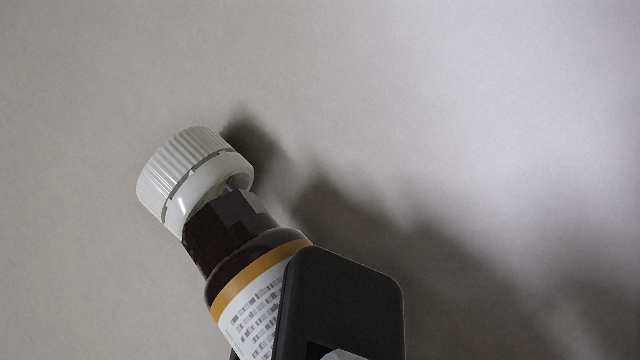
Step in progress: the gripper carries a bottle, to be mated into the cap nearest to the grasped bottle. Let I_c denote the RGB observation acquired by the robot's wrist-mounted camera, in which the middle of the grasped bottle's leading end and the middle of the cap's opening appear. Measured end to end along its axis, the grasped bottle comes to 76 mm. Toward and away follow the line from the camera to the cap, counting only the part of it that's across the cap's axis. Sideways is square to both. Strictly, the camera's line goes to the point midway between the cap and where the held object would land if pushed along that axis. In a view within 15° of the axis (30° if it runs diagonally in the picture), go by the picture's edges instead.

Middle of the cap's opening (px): (219,204)
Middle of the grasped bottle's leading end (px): (217,217)
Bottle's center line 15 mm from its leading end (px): (258,273)
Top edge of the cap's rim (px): (248,174)
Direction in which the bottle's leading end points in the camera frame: [-0.59, -0.72, 0.36]
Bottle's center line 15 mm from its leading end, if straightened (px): (269,265)
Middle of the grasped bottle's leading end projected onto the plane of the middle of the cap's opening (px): (203,203)
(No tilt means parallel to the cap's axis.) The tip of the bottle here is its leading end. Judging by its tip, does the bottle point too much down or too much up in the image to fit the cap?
up
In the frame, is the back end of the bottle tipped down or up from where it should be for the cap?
down
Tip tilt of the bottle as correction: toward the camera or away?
As correction, the tip should be tilted 5° toward the camera.
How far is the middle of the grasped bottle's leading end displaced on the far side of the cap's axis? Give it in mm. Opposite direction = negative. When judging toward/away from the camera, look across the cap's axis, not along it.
-7
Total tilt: 11 degrees
